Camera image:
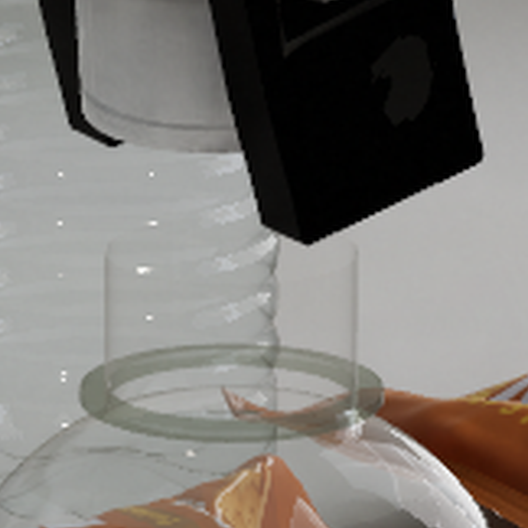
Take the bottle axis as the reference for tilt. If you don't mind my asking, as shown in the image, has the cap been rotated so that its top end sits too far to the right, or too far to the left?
Its top end sits 4° too far to the left.

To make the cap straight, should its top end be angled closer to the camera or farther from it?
It should be angled farther from the camera.

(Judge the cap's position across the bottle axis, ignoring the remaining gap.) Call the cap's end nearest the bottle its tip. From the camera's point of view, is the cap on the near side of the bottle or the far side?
The near side.

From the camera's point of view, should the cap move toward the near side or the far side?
Toward the far side.
